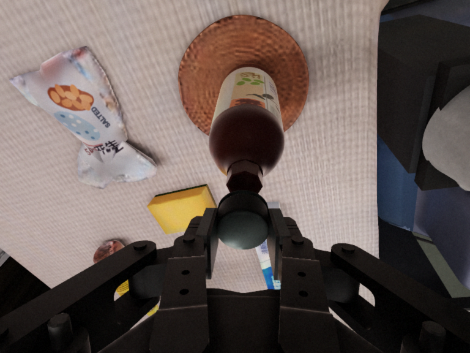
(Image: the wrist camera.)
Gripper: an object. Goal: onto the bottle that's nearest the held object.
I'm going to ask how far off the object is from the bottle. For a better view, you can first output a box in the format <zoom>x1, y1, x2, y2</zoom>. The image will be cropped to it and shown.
<zoom>190, 150, 310, 270</zoom>
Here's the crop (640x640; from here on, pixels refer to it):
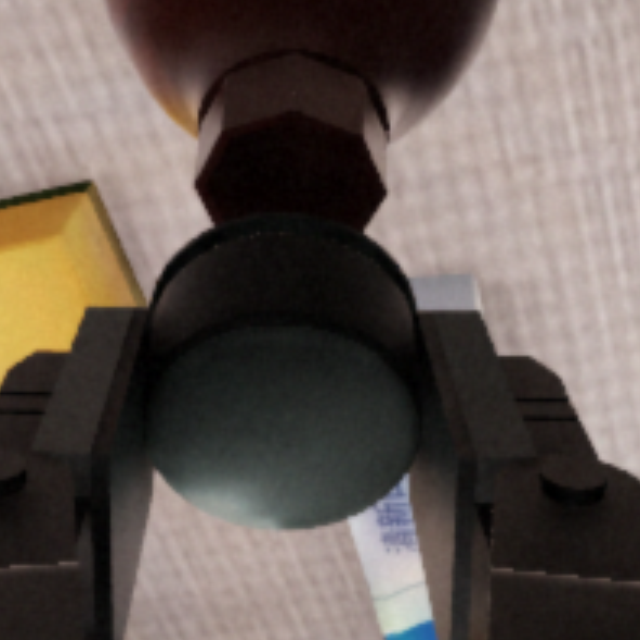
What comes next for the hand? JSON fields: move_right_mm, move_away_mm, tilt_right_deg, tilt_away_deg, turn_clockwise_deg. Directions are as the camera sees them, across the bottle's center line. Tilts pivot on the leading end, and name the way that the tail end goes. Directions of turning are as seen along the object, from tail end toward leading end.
{"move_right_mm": 0.1, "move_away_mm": -0.2, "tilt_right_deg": -1, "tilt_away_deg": 5, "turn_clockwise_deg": 0}
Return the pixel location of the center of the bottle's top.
(289, 189)
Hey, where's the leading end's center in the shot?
(282, 322)
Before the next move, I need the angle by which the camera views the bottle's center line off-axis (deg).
38
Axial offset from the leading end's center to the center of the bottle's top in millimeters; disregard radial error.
23.5 mm
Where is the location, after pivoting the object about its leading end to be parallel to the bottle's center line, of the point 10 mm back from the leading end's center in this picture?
(279, 389)
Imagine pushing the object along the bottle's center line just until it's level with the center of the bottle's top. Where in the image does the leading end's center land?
(288, 190)
